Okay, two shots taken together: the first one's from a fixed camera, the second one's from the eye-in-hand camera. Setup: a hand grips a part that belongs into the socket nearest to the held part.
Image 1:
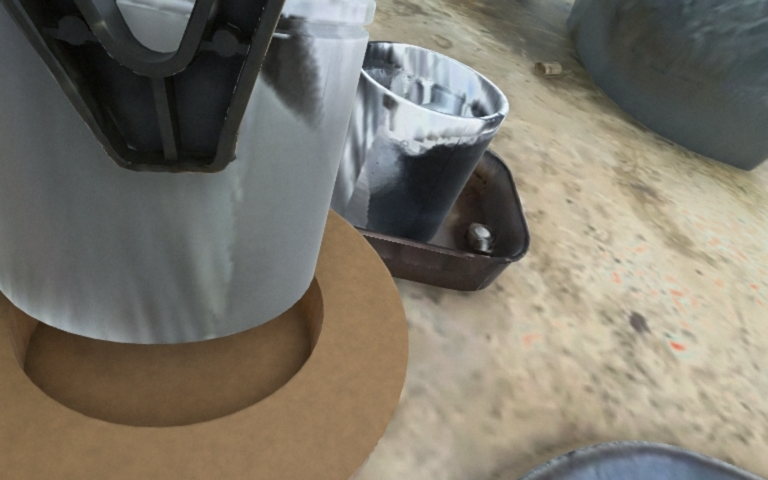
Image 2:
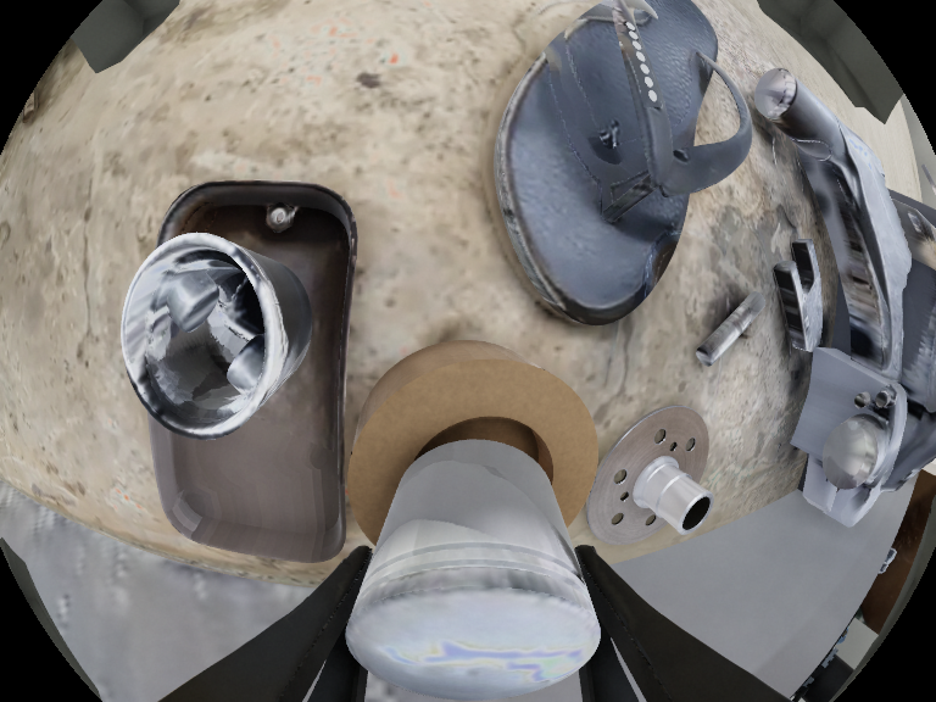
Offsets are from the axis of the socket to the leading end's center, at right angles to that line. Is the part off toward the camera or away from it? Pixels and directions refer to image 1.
away
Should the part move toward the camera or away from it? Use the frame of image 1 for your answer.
toward
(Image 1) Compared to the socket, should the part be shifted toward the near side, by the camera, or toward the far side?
Toward the near side, 5.6 mm.
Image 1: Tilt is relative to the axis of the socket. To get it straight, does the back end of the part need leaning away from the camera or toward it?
Toward the camera
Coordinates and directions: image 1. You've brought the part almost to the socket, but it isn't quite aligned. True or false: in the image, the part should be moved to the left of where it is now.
False
